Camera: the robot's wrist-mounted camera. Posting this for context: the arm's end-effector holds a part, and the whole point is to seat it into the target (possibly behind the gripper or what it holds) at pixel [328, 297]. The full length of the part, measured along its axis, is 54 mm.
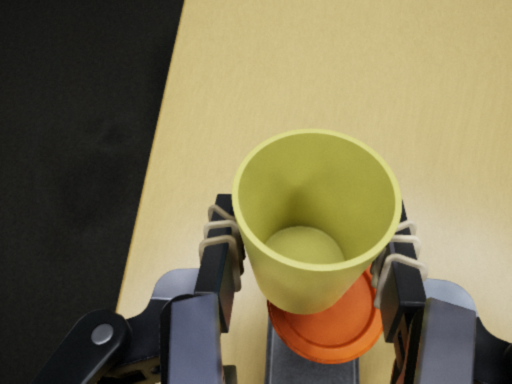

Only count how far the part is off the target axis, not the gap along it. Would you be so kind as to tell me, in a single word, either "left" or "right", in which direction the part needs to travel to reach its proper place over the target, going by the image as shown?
right
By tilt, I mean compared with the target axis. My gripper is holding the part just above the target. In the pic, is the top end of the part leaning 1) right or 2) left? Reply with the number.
1
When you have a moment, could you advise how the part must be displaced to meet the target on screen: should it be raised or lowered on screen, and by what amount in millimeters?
Lowered, 9.1 mm
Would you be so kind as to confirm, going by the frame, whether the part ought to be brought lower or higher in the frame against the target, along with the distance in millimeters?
Lower, 9.1 mm
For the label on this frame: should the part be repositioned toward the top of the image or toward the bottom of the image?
Bottom
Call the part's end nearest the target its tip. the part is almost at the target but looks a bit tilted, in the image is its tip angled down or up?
its tip is angled down.
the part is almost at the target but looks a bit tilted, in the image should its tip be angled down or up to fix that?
its tip should be angled up.
